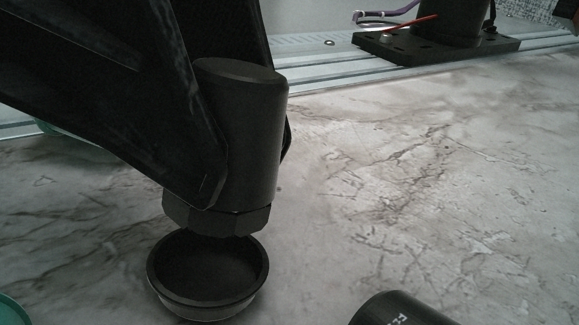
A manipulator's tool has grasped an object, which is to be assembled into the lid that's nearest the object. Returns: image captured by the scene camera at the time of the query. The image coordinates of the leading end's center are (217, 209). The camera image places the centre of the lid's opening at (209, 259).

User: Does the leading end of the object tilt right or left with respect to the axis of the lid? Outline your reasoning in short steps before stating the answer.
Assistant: Leading end at (217, 209)
30 mm back along its center line: (234, 109)
If it were straight, that would be at (222, 113)
The difference has a component of 11.9 px right
At about 3.95 px/mm, that's 11.9 / 3.95 = 3.0 mm
Its top leans asin(3.0 / 30) = 6° that way, so its leading end points left
=> left
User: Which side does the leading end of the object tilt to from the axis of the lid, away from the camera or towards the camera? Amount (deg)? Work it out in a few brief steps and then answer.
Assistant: If it were straight, the object would be seen about 53° from end-on
It's seen about 61° from end-on
Its top leans 61 - 53 = 8° away from the camera, so its leading end points towards the camera
=> towards, 8 degrees
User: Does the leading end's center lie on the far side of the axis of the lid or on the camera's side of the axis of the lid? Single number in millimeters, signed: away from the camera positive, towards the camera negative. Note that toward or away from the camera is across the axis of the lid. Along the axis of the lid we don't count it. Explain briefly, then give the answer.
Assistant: Leading end at (217, 209), lid at (209, 259)
Gap along the axis ≈ 17.9 mm
Pushed straight in, it lands at (214, 256)
Its miss has a component of 3.7 px away from the camera
Scale that way ≈ 2.3 px/mm
Offset = 3.7 / 2.3 = 1.6 mm
=> +1.6
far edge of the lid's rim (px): (211, 225)
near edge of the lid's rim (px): (206, 301)
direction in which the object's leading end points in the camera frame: [-0.21, 0.91, 0.37]
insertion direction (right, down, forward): [-0.13, 0.86, 0.50]
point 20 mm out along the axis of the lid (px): (212, 206)
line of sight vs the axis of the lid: 47 degrees
